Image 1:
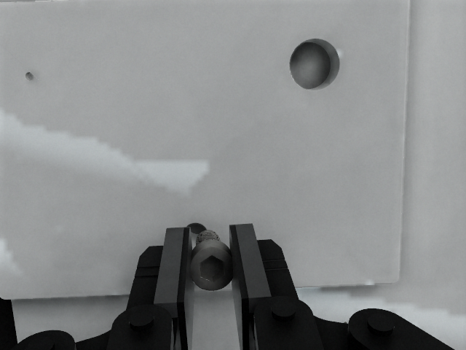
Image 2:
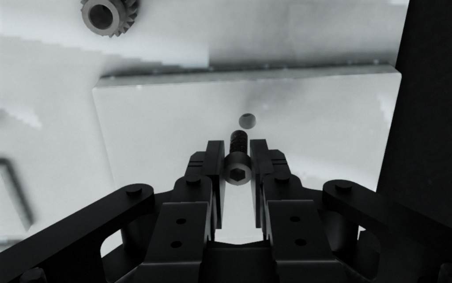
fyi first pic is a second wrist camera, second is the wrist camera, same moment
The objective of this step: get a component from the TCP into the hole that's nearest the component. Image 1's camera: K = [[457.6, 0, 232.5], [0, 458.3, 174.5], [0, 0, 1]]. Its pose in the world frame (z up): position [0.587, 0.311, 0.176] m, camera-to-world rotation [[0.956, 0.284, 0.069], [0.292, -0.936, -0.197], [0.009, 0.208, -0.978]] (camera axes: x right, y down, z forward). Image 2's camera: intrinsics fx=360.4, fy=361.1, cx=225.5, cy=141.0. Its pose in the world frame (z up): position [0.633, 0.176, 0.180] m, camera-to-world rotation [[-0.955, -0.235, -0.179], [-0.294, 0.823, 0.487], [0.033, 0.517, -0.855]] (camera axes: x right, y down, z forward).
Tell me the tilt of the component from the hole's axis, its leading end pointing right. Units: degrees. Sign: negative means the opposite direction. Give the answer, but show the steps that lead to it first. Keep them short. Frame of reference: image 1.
Leading end at [208, 241]
20 mm back along its center line: [211, 260]
If it were straight, that would be at [205, 265]
The difference has a component of 5.0 px right
At about 3.39 px/mm, that's 5.0 / 3.39 = 1.5 mm
Its tail end leans asin(1.5 / 20) = 4° that way, so its leading end points left
Final answer: -4
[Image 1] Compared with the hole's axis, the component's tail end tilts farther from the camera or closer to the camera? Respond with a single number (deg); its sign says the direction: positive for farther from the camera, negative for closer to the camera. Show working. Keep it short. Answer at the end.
Leading end at [208, 241]
20 mm back along its center line: [211, 260]
If it were straight, that would be at [205, 265]
The difference has a component of 6.2 px closer to the camera
At about 3.19 px/mm, that's 6.2 / 3.19 = 1.9 mm
Its tail end leans asin(1.9 / 20) = 5° that way, so its leading end points farther from the camera
Final answer: -5
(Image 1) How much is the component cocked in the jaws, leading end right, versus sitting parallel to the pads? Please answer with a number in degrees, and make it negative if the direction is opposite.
-3
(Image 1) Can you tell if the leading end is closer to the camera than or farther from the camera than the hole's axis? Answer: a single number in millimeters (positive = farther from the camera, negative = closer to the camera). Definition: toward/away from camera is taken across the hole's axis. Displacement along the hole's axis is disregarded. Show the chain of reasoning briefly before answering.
Image 1: leading end at [208, 241], hole at [195, 235]
Image 2: leading end at [239, 136], hole at [247, 121]
Let g be the gap along the axis, d the offset away from image 1's camera, and s the offset to the right in image 1
s ≈ 4.8 mm
In image 1 it looks 1.3 mm out along the axis: 0.34 g + 0.94 d - 0.04 s = 1.3
In image 2 it looks 6.4 mm out along the axis: 0.48 g - 0.82 d - 0.31 s = 6.4
Solving: g = 11.8 mm, d = -2.7 mm
Final answer: -2.7
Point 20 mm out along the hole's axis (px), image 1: [190, 256]
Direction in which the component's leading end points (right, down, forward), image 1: [-0.10, -0.13, 0.99]
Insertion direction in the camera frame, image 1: [-0.01, -0.21, 0.98]
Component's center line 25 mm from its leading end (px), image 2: [237, 169]
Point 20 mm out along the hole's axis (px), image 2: [251, 141]
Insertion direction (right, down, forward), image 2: [-0.03, -0.52, 0.86]
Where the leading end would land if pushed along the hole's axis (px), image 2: [237, 124]
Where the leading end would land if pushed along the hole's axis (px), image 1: [209, 230]
